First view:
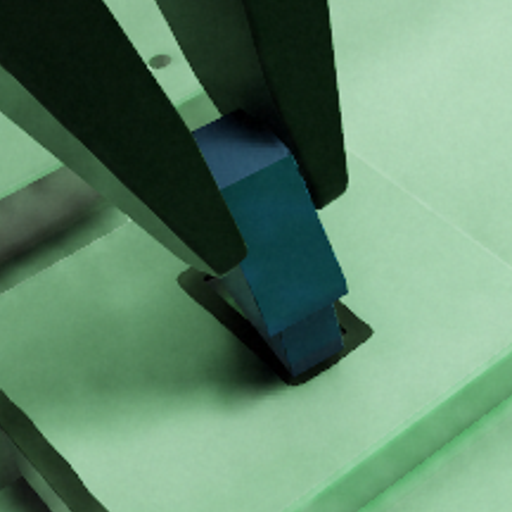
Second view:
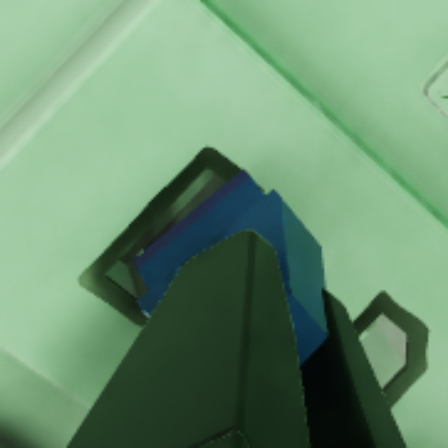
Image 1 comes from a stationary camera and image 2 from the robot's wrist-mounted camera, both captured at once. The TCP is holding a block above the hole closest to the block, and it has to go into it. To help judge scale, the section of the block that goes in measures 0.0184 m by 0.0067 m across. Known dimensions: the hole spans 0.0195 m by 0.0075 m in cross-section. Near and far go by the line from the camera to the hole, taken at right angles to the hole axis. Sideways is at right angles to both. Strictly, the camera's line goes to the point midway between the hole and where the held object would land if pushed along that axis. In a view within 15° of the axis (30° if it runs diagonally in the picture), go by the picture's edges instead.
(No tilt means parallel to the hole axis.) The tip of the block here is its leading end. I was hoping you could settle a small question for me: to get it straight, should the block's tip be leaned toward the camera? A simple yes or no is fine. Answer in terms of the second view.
No
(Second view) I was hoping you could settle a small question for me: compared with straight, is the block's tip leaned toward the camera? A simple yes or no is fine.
Yes
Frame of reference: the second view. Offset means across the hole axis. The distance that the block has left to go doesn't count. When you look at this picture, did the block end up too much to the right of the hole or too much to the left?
right
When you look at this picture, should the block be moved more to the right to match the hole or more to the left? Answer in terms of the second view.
left
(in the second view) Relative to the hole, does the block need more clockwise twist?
No.
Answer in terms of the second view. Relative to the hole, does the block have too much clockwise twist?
Yes.
